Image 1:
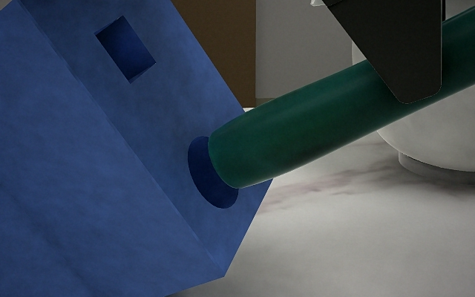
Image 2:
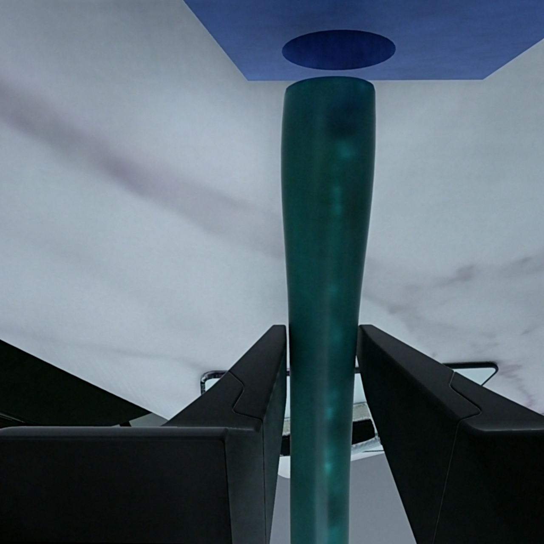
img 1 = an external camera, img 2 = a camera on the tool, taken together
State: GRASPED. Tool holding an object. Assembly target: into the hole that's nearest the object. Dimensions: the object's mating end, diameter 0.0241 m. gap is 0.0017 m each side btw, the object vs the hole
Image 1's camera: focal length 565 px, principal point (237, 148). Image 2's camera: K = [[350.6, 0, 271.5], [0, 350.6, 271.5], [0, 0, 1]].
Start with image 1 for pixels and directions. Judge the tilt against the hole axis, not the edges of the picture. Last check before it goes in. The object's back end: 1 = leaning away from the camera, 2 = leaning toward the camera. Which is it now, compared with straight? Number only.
1

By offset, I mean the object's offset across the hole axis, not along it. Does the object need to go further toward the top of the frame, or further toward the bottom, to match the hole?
Further toward the bottom

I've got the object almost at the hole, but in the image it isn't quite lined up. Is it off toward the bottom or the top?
top

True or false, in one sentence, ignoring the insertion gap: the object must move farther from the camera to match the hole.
True, it must move farther from the camera.

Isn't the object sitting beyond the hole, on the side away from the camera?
No

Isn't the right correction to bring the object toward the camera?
No
